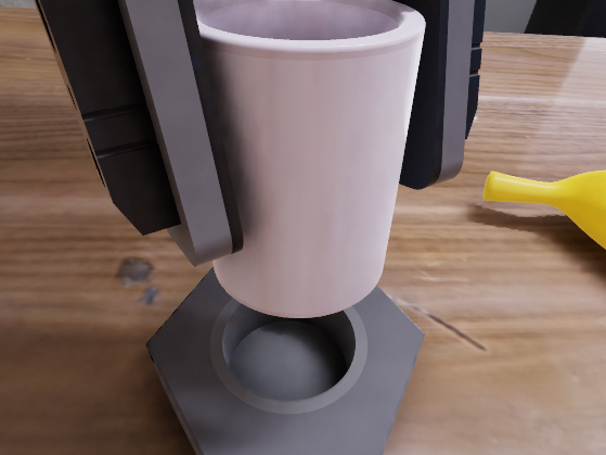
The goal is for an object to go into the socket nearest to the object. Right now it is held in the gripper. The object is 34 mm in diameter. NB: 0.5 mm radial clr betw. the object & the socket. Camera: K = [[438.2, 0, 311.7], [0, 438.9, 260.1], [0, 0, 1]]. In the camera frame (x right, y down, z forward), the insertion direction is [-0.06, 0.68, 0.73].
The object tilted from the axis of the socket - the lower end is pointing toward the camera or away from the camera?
Toward
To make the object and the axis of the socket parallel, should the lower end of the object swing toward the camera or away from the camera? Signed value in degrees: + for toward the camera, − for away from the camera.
-6
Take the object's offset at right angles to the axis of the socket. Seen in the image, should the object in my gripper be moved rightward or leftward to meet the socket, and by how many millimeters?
Leftward, 1.2 mm
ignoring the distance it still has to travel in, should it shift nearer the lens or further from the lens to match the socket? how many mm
further from the lens, 3.0 mm
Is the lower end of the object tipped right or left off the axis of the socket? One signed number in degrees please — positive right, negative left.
+2
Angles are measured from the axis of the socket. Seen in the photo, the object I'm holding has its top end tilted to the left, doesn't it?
Yes
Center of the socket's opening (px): (289, 337)
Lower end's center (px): (299, 256)
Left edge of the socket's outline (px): (223, 335)
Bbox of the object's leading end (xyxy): [214, 208, 382, 319]
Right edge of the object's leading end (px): (382, 257)
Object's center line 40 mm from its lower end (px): (300, 41)
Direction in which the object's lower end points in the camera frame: [-0.02, 0.76, 0.65]
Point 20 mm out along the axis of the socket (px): (291, 290)
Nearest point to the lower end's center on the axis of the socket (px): (293, 245)
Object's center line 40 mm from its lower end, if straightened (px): (310, 53)
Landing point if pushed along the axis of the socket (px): (294, 347)
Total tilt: 7 deg
